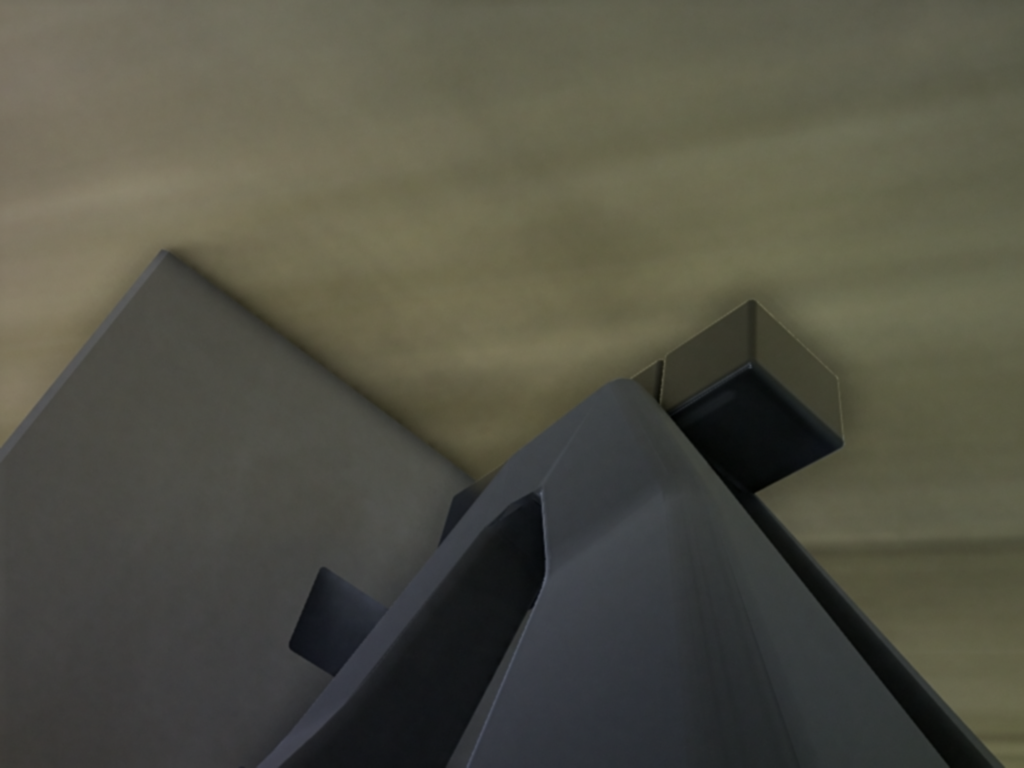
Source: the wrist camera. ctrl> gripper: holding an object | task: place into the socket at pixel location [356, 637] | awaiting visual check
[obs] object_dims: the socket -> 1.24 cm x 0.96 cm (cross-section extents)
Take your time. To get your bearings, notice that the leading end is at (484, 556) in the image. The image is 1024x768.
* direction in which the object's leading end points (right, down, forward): [-0.65, 0.48, 0.59]

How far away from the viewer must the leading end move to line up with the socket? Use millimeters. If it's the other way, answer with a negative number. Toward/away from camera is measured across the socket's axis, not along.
-12.0

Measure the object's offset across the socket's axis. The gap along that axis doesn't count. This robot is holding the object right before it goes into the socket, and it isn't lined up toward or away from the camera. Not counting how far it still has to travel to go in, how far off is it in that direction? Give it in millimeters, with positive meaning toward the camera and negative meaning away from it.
-12.0 mm

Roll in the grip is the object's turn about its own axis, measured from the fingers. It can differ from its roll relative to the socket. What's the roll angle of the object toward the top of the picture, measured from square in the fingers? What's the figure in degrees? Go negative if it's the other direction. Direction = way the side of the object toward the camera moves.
-5.1
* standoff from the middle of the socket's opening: 8.6 mm

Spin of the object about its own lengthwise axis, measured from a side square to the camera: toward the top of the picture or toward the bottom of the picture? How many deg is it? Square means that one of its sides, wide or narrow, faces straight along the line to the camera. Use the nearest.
down, 34.3°
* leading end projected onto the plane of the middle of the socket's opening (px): (432, 586)

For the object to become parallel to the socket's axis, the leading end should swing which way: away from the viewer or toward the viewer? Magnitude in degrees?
away, 0.1°
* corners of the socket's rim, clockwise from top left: (321, 564), (418, 628), (392, 713), (286, 647)

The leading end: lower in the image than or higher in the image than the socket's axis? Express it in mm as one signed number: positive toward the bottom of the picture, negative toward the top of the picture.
-0.6

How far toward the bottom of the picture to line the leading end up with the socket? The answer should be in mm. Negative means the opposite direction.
0.6
